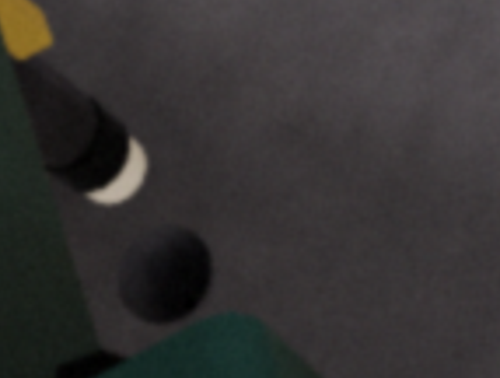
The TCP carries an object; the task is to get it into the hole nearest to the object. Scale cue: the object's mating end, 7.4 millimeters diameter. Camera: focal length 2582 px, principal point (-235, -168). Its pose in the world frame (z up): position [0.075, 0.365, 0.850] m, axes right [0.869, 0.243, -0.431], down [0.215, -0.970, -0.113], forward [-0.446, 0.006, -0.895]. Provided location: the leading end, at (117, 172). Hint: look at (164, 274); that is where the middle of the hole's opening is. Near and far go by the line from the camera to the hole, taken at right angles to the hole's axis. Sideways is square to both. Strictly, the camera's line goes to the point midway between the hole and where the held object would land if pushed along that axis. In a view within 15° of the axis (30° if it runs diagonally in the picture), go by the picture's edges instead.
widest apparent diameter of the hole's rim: 103 px
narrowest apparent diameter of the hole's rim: 89 px
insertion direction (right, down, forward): [0.54, 0.43, 0.72]
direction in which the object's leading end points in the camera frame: [0.55, 0.45, 0.71]
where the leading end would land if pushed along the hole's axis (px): (166, 210)

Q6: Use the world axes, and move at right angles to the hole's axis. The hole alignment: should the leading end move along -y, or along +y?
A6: -y

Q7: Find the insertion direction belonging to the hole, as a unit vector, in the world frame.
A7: [0.24, -0.28, -0.93]

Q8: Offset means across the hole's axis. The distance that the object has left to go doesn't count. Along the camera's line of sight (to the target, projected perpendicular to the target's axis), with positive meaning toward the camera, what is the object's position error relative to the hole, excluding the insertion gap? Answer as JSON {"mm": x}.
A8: {"mm": -3.6}

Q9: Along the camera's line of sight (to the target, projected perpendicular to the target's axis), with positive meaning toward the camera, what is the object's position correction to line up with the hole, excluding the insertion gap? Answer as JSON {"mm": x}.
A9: {"mm": 3.6}

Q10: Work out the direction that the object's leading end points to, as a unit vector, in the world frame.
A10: [0.25, -0.30, -0.92]

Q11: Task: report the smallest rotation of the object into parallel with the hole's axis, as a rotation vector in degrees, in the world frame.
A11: [1, 1, 0]
